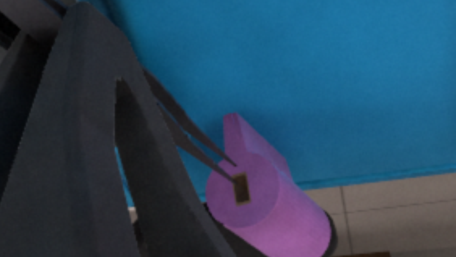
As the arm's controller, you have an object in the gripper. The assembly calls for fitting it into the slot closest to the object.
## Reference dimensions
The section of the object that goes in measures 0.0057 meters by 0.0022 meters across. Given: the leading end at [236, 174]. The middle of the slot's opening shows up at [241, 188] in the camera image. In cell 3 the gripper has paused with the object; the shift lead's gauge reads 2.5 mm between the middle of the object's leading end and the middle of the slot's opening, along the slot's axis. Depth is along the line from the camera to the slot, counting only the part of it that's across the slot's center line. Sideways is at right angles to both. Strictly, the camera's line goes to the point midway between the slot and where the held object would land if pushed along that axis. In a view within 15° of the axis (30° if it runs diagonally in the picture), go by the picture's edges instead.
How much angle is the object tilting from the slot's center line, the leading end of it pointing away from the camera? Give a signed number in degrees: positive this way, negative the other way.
1.2
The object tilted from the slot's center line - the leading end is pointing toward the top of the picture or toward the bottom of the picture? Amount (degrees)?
Up, 0.5°
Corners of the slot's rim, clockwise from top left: [232, 177], [245, 174], [249, 200], [236, 203]
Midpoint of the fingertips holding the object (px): [74, 29]
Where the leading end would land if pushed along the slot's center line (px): [240, 178]
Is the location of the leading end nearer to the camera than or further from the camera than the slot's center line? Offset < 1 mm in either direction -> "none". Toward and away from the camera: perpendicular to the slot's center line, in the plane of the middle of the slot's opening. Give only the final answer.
Further
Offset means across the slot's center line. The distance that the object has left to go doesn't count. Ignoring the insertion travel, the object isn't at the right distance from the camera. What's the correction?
Bring it closer to the camera.
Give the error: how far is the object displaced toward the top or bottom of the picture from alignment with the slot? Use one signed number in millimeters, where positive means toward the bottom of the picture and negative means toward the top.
-1.9 mm
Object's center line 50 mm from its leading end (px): [127, 88]
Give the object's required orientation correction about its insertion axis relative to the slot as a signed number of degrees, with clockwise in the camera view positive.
-7.6°
